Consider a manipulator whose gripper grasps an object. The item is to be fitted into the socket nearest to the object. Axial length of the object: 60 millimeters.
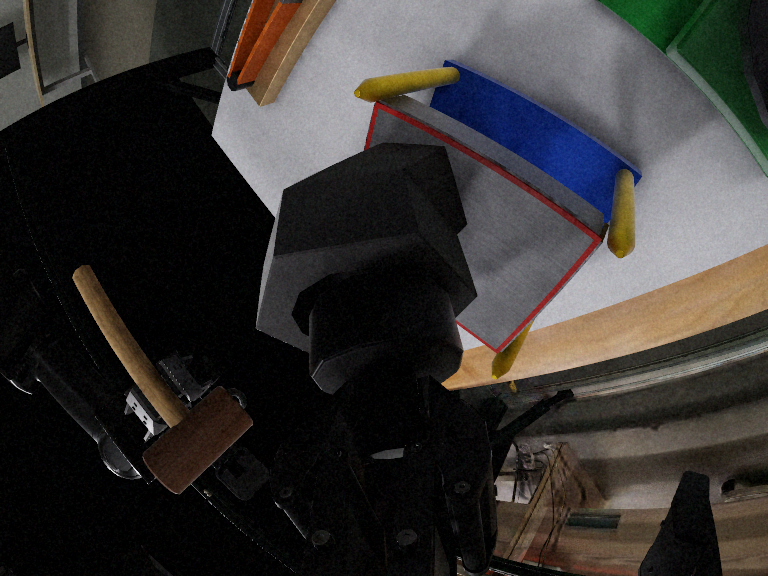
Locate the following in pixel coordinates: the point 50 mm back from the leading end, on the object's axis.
[395, 426]
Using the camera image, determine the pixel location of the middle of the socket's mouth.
[364, 314]
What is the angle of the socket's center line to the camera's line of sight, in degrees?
57 degrees
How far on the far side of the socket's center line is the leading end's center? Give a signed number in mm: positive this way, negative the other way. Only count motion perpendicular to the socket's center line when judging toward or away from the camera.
-4.2
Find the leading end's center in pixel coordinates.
[379, 311]
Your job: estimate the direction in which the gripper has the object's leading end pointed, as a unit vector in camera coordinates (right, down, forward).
[-0.12, -0.79, 0.60]
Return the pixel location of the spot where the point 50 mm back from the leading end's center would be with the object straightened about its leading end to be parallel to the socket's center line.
[394, 427]
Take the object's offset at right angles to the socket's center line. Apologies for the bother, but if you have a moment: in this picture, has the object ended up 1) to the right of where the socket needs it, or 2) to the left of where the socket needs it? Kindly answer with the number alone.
1
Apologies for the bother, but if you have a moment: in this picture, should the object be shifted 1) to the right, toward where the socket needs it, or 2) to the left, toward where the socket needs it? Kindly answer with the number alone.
2
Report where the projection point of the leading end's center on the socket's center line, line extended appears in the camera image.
[364, 318]
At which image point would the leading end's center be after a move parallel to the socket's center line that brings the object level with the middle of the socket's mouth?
[379, 307]
